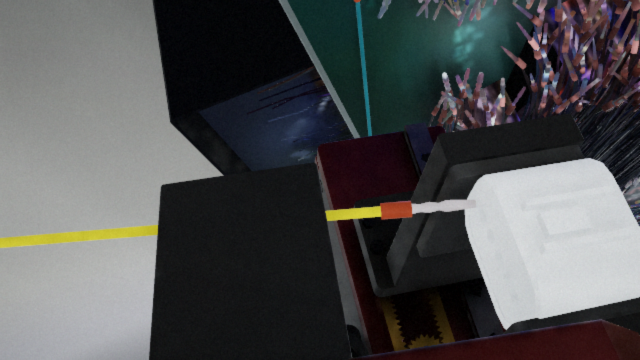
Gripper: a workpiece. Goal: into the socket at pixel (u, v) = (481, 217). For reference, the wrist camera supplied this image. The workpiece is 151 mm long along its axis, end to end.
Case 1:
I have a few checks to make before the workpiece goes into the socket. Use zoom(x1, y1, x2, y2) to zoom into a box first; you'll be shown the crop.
zoom(320, 110, 510, 300)
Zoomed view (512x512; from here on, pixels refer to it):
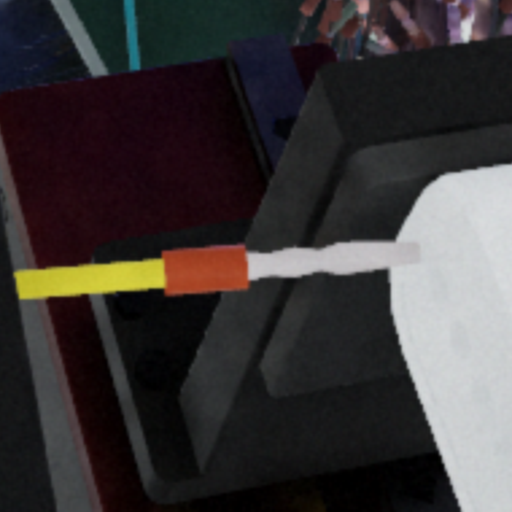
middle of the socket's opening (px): [435, 289]
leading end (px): [418, 252]
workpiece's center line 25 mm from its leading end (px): [58, 282]
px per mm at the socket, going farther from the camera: 5.8
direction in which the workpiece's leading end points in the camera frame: [1.00, -0.08, -0.03]
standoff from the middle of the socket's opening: 1.5 mm
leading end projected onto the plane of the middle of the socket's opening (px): [438, 248]
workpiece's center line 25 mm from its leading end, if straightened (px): [70, 311]
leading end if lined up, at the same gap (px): [416, 293]
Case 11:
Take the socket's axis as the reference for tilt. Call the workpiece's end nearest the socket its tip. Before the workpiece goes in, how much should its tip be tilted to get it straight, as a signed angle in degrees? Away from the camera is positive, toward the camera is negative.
+12°
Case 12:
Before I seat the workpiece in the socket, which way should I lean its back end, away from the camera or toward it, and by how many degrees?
Toward the camera, by 12 degrees.
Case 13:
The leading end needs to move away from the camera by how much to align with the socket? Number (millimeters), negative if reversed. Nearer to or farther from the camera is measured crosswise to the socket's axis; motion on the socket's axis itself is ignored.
1.8
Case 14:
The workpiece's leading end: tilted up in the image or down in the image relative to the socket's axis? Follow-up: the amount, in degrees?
down, 5°
